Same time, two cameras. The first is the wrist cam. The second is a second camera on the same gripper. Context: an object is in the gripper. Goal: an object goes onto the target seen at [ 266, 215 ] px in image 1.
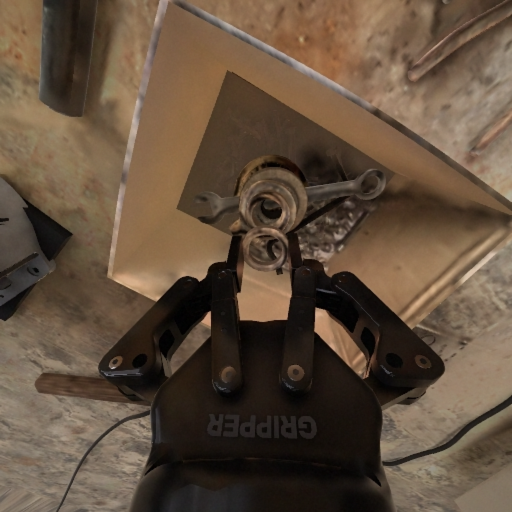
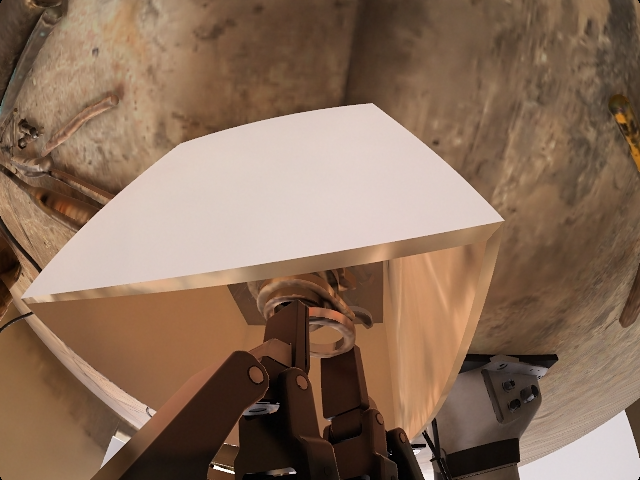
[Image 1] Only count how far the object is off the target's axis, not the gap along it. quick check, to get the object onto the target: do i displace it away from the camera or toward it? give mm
toward the camera, 19.1 mm

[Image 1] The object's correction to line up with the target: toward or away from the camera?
Toward
